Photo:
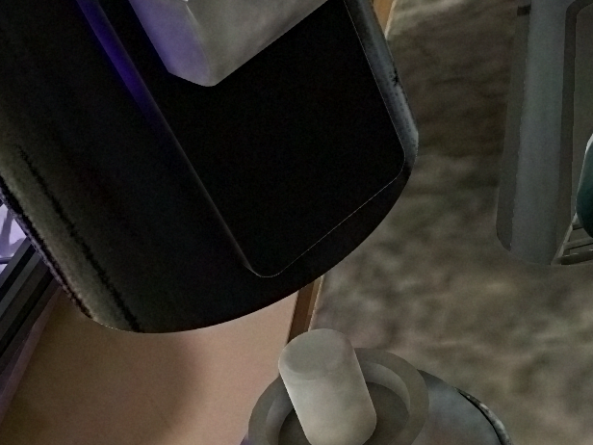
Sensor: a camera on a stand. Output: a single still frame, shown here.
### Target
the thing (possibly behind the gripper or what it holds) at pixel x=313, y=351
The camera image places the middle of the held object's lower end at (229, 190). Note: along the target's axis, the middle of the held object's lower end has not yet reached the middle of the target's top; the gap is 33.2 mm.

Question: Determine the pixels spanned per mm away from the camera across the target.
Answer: 4.3

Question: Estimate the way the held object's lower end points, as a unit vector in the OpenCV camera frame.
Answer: [0.42, 0.66, 0.62]

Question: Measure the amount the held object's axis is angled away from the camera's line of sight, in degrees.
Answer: 57 degrees

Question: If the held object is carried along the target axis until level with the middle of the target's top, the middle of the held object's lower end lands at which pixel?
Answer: (297, 363)

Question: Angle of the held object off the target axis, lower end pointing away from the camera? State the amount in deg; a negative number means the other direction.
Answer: 1

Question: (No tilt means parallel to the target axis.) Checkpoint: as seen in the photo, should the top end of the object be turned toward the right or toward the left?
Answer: right

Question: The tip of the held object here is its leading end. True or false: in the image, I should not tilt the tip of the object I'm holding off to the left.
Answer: False

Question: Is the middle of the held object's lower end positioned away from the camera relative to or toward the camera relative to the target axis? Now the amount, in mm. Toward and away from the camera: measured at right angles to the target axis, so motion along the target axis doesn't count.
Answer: Toward, 1 mm

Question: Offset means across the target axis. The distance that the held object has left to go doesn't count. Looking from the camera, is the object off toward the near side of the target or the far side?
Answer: Near side

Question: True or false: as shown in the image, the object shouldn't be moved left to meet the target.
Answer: True

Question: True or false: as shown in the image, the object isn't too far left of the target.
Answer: False
